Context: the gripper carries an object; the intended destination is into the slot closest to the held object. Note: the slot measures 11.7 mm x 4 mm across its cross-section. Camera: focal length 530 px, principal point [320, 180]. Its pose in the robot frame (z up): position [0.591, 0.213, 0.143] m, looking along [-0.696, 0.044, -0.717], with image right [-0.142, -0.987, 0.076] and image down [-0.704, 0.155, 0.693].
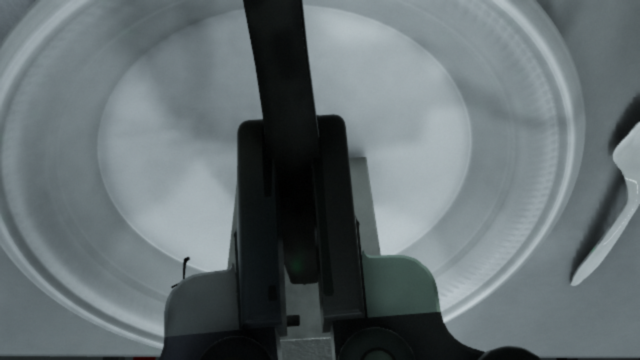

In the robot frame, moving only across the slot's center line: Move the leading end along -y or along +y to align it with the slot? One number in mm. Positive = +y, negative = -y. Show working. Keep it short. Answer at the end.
Move right ≈ -8.7 mm, along [-0.09, -0.99, -0.09]
Move to the far side ≈ 0.5 mm, along [0.01, 0.09, -1.00]
y: -8.7 × -0.99 + 0.5 × 0.09 = 8.7 mm
=> 8.7

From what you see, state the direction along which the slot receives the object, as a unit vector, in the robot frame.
[-1.00, 0.09, 0.00]

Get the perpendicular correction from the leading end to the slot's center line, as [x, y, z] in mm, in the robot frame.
[0.8, 8.7, 0.3]

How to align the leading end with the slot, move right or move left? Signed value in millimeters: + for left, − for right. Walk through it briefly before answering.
Leading end at [304, 281], slot at [281, 321]
Gap along the axis ≈ 19.6 mm
Pushed straight in, it lands at [309, 318]
Its miss has a component of 28.2 px right
Scale that way ≈ 3.24 px/mm
Offset = 28.2 / 3.24 = 8.7 mm
=> 8.7

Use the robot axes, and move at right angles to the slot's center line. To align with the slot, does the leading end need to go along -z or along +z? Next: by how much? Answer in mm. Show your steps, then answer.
Move right ≈ -8.7 mm, along [-0.09, -0.99, -0.09]
Move to the far side ≈ 0.5 mm, along [0.01, 0.09, -1.00]
z: -8.7 × -0.09 + 0.5 × -1.0 = 0.3 mm
=> +z, 0.3 mm

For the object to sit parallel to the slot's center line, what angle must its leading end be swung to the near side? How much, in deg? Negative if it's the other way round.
15

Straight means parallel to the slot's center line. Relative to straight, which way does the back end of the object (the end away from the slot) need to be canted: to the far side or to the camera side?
Far side

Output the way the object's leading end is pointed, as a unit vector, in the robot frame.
[-0.96, 0.10, -0.26]

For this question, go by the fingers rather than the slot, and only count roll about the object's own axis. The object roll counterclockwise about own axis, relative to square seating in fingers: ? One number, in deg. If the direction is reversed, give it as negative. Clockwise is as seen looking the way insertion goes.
-2
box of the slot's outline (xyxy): [262, 314, 299, 328]
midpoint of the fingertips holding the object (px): [294, 142]
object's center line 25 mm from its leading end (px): [299, 246]
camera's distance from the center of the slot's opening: 17.0 cm
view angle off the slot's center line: 32 degrees
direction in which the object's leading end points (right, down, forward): [0.02, 0.51, 0.86]
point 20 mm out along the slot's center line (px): [273, 284]
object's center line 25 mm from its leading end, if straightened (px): [297, 223]
